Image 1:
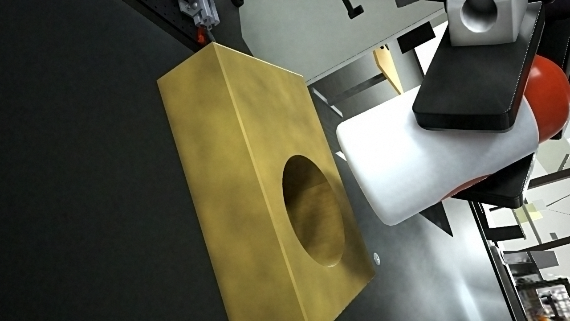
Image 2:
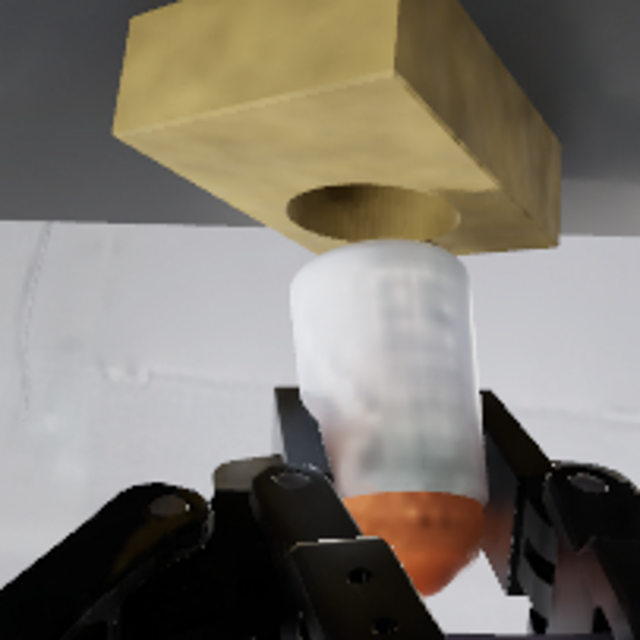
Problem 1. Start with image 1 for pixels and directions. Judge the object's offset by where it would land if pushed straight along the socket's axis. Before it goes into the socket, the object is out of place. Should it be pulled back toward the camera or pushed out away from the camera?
Pulled back
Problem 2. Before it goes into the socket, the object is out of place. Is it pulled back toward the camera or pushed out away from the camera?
Pushed out
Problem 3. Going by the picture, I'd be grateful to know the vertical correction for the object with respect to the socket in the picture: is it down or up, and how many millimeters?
Down, 4.7 mm
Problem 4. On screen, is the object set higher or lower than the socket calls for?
higher
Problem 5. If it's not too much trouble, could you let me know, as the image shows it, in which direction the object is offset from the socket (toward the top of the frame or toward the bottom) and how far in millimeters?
Toward the top of the frame, 4.7 mm
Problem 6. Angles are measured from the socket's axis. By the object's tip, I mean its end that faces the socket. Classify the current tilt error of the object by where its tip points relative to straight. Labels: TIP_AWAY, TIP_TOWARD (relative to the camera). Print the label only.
TIP_TOWARD
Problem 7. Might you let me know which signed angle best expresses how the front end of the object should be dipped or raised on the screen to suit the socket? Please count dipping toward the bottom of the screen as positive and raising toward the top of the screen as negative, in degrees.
-7°
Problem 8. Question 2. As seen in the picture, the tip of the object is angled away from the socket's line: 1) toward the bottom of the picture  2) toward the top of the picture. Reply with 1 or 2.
1
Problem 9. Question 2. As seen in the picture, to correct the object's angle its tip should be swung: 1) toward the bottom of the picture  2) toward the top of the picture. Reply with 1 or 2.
2
